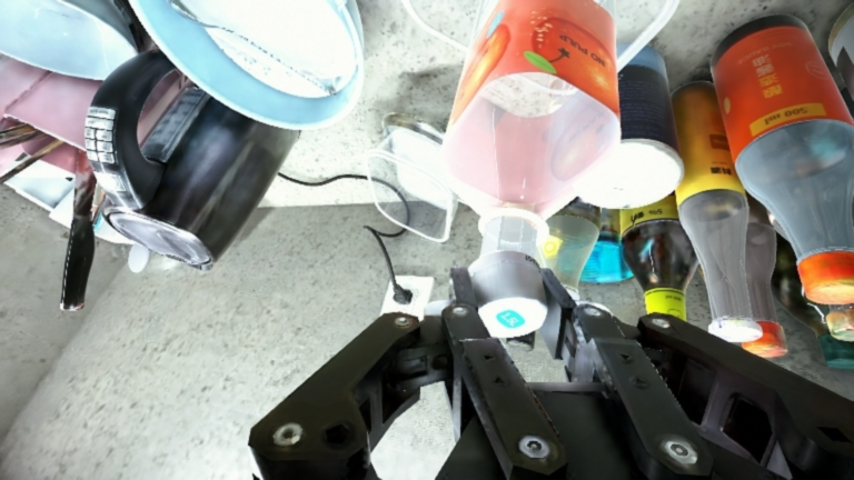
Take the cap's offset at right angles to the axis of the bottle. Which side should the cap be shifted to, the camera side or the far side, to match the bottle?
The far side, 7.7 mm.
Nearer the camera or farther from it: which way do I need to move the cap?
Farther from it.
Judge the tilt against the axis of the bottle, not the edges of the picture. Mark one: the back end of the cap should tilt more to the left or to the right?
left
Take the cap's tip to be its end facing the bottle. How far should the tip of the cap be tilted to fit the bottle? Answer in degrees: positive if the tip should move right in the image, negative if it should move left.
+14°
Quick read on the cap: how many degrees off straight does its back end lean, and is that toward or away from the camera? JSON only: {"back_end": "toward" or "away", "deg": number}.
{"back_end": "toward", "deg": 12}
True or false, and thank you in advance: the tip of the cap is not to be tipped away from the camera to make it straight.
True
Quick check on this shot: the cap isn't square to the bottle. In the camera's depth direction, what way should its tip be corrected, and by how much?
Toward the camera, 12°
